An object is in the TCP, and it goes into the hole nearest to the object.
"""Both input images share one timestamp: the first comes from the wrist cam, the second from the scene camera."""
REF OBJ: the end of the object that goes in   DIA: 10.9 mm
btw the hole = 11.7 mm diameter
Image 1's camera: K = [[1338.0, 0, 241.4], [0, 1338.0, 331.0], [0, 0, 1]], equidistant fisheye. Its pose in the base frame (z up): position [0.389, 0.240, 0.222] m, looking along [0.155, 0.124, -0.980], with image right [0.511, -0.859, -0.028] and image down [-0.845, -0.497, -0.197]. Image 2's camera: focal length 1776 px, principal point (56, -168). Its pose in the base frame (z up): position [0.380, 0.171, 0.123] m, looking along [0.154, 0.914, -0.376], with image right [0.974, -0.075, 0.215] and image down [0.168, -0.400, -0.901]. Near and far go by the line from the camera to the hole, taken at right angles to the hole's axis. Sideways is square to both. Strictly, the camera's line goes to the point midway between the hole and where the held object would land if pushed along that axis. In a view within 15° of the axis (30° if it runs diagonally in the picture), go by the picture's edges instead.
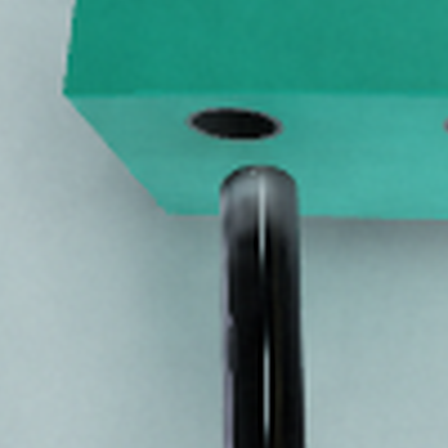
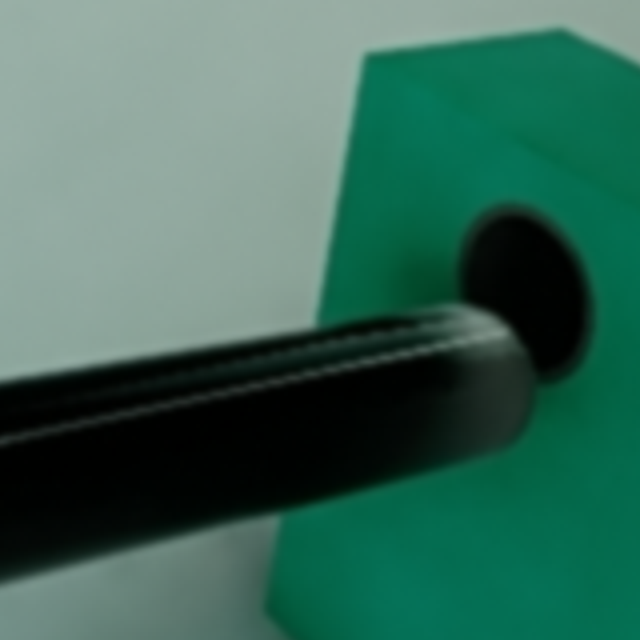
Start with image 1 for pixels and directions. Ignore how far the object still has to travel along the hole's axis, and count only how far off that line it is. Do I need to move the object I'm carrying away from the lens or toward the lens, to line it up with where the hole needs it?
I need to move it toward the lens.

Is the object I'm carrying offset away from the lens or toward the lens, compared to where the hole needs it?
It's offset away from the lens.

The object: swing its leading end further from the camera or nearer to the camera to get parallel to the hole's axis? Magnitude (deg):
Nearer, 9°

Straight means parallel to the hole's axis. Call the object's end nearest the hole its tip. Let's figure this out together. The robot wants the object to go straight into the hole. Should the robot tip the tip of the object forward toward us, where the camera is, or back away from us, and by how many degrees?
Forward toward us, 9 degrees.

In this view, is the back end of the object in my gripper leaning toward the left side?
No

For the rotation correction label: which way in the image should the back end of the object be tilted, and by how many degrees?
Left, 5°

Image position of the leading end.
(258, 177)

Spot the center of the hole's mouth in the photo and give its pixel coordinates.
(234, 124)

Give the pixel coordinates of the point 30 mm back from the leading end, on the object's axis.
(262, 381)

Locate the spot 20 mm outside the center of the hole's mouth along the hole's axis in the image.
(223, 263)

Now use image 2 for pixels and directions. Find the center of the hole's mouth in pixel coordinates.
(523, 292)

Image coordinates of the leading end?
(483, 377)

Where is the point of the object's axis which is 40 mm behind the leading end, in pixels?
(88, 463)

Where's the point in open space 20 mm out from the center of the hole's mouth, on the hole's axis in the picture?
(326, 340)

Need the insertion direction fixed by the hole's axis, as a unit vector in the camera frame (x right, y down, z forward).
[0.84, -0.03, 0.54]

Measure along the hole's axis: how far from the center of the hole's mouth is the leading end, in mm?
6.4 mm

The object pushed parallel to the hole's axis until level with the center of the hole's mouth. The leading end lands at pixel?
(542, 360)

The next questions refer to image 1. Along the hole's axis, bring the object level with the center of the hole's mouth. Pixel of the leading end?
(261, 135)

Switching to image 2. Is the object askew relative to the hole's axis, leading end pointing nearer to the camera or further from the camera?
Further

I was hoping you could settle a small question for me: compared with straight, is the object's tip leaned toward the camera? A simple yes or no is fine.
No
